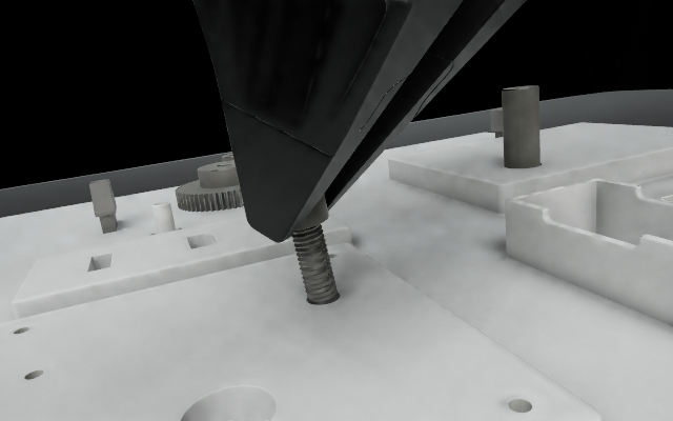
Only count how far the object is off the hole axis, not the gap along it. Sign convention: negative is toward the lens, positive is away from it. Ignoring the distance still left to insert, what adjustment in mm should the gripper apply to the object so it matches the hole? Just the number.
2.0

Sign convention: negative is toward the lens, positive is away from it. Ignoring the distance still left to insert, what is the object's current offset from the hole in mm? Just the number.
-2.0

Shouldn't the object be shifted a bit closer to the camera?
No

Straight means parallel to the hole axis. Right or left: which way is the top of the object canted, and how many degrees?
Left, 5.8 degrees

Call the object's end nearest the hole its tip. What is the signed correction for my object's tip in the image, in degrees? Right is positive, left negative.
-5.8°
